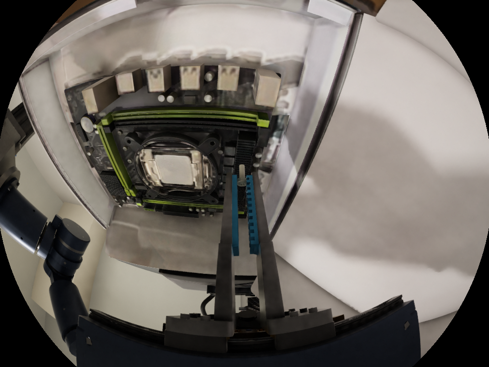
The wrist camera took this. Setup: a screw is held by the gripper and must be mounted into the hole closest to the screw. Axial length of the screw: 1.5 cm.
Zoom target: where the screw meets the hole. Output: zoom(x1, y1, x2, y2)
zoom(190, 110, 300, 220)
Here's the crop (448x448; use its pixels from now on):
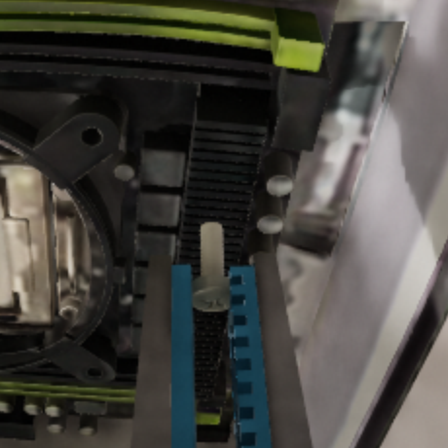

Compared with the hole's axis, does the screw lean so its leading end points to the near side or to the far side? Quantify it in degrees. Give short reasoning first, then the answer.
If it were straight, the screw would be seen about 42° from end-on
It's seen about 56° from end-on
Its rear end leans 56 - 42 = 14° to the far side, so its leading end points to the near side
=> 14 degrees to the near side

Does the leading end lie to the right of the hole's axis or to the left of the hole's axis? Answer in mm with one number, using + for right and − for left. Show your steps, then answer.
Leading end at (211, 226), hole at (91, 137)
Gap along the axis ≈ 24.3 mm
Pushed straight in, it lands at (209, 146)
Its miss has a component of 119.0 px right
Scale that way ≈ 5.0 px/mm
Offset = 119.0 / 5.0 = 23.8 mm
=> 23.8
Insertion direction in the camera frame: [-0.02, -0.74, 0.67]
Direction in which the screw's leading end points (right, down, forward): [-0.03, -0.88, 0.47]
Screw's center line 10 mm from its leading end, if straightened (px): (212, 266)
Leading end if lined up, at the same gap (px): (75, 216)
